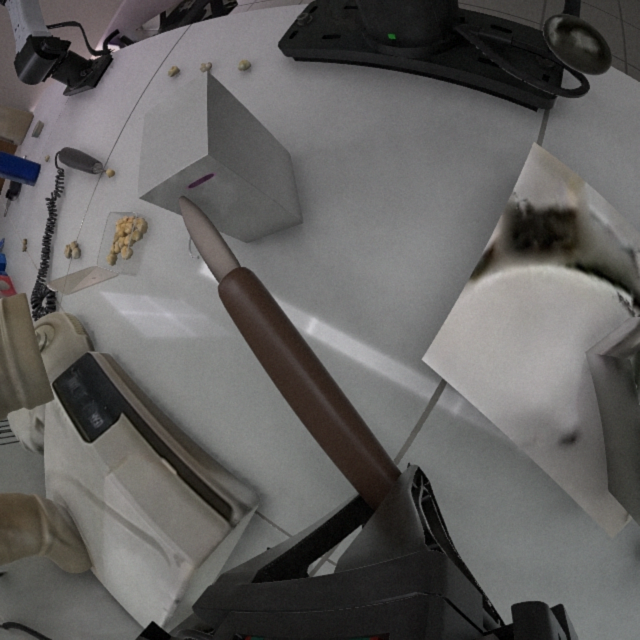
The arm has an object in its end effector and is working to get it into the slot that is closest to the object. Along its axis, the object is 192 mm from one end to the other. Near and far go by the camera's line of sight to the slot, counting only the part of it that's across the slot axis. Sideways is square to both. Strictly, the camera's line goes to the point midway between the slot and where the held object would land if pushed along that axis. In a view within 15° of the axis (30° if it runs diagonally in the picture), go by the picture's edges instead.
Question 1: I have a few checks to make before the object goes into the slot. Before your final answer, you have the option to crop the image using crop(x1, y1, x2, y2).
crop(110, 140, 250, 280)
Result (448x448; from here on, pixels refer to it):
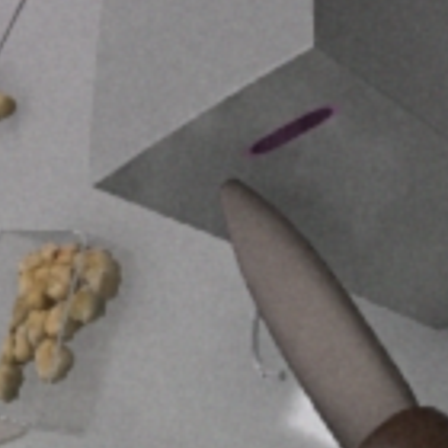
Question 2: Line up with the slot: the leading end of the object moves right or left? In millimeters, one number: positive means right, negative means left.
8.8
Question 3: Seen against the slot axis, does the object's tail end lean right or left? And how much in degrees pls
24 degrees right
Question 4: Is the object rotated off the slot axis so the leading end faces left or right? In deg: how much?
24 degrees left
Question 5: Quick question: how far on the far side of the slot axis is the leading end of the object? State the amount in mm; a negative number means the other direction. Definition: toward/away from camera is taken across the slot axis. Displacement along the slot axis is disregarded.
4.5
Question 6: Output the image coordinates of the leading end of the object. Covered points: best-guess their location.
x=225, y=183
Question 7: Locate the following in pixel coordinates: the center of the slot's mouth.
x=290, y=131
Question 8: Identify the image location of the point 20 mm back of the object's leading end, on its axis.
x=294, y=294
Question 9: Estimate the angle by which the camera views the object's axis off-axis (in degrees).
55
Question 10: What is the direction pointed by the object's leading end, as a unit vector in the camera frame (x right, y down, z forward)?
[-0.58, -0.81, 0.04]
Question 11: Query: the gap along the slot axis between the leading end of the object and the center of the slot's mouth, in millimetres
4.4
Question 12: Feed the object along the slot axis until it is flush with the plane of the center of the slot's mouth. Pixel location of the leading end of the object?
x=224, y=155
